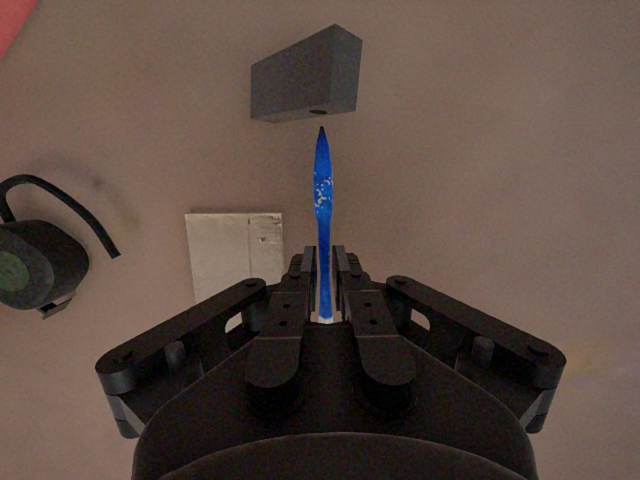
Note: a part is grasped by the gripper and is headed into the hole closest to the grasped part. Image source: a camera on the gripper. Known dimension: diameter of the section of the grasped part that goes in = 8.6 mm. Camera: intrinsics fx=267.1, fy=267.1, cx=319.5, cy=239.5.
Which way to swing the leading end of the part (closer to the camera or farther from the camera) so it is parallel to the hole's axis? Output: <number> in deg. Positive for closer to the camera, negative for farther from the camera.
-1

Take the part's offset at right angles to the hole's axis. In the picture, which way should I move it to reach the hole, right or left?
left

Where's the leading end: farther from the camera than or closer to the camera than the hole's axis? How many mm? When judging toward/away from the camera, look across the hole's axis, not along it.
Unclear from this view: probably between 7 mm closer and 3 mm farther. A closer look or another angle would help.

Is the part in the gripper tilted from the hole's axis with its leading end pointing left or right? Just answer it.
left

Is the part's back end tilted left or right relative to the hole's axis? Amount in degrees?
5° right

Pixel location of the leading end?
[321, 126]

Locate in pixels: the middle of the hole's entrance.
[318, 112]

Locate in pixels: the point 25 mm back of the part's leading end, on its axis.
[322, 174]

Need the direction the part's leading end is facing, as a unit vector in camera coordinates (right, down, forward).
[-0.02, -0.97, -0.25]

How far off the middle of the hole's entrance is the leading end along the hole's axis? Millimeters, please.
7 mm

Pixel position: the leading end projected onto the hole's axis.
[317, 126]
